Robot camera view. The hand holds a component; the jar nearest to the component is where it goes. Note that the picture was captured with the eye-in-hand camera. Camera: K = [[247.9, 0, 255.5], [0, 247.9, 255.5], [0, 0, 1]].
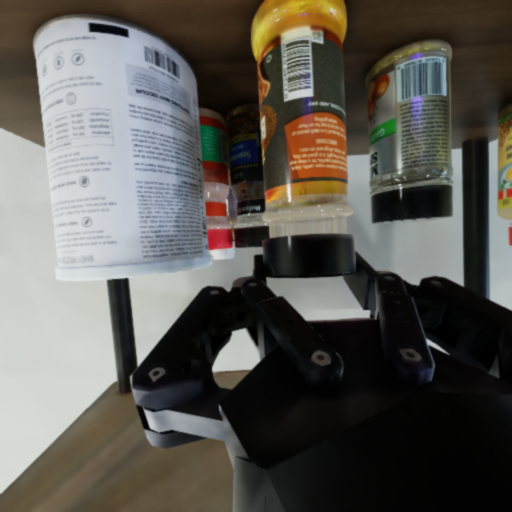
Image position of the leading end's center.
(306, 238)

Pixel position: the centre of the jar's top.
(306, 220)

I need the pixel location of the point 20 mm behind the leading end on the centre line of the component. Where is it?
(308, 271)

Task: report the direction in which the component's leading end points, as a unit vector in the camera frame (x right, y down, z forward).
[-0.04, -1.00, 0.03]

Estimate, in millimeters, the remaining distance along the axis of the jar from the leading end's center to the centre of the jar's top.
11.4 mm

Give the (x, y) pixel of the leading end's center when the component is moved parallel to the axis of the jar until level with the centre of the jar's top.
(305, 220)

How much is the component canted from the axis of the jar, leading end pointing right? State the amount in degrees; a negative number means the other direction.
0

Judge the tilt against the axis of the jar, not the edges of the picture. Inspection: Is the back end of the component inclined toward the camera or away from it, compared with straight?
The back end is inclined 5° toward the camera.

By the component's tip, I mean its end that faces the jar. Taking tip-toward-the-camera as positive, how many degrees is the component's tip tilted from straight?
-5 degrees
